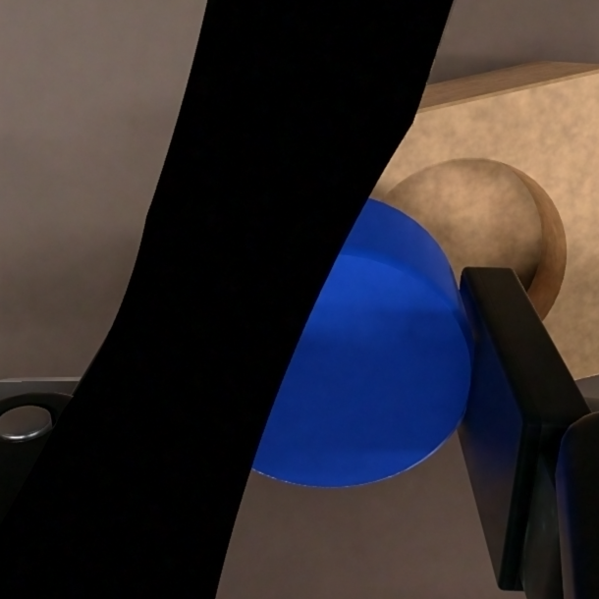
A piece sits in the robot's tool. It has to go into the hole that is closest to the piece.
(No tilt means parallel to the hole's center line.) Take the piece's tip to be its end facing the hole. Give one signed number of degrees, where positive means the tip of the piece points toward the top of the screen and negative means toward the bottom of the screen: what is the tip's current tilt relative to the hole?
10
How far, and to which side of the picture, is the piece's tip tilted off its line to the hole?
9° to the right
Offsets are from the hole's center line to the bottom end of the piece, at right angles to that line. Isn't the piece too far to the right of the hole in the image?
No
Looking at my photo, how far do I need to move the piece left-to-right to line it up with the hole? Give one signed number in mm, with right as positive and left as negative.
+26.0 mm
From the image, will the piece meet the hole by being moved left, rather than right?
No
